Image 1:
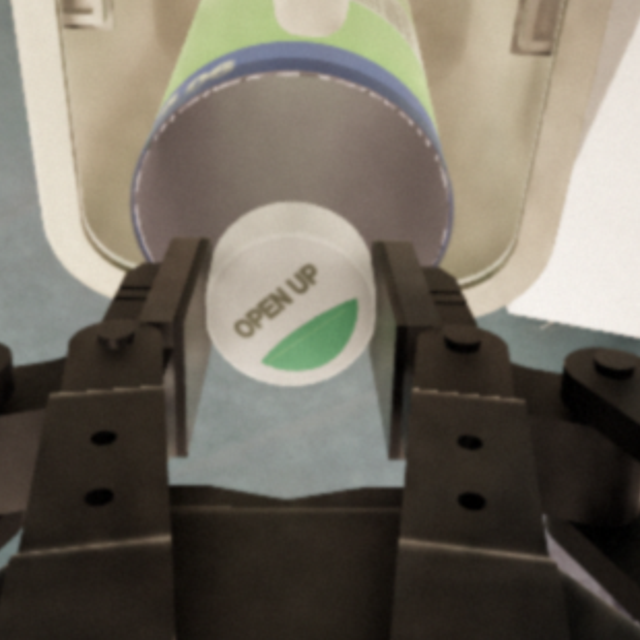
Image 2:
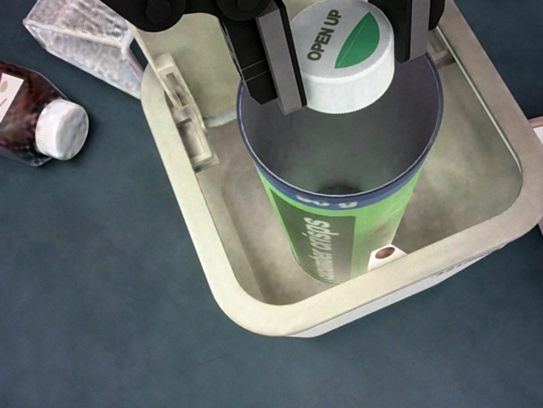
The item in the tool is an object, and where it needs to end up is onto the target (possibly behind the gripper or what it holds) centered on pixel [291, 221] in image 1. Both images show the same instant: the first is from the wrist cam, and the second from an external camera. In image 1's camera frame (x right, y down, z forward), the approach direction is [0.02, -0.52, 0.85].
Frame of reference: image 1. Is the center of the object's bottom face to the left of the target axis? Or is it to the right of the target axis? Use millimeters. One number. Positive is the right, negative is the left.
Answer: 0.8
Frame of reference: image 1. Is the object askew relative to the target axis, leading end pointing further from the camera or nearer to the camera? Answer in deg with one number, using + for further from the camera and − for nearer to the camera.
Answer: 11.7
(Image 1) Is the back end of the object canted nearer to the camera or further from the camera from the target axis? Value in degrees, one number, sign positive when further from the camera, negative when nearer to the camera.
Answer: -11.7
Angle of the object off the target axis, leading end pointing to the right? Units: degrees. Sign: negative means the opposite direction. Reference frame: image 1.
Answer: -0.9
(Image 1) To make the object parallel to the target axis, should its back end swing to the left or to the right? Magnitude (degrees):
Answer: Left, 0.9°
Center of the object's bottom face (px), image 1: (291, 277)
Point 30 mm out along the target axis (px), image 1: (284, 316)
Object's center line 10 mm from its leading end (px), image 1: (290, 302)
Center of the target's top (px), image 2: (337, 98)
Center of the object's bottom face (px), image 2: (340, 70)
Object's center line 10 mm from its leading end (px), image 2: (337, 46)
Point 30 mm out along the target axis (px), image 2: (336, 48)
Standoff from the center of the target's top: 18.3 mm
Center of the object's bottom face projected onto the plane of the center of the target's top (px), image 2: (340, 98)
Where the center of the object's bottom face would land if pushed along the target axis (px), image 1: (295, 223)
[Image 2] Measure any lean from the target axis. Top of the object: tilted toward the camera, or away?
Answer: Away
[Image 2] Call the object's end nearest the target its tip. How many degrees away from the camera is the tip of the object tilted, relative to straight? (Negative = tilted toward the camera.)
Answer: -11.2°
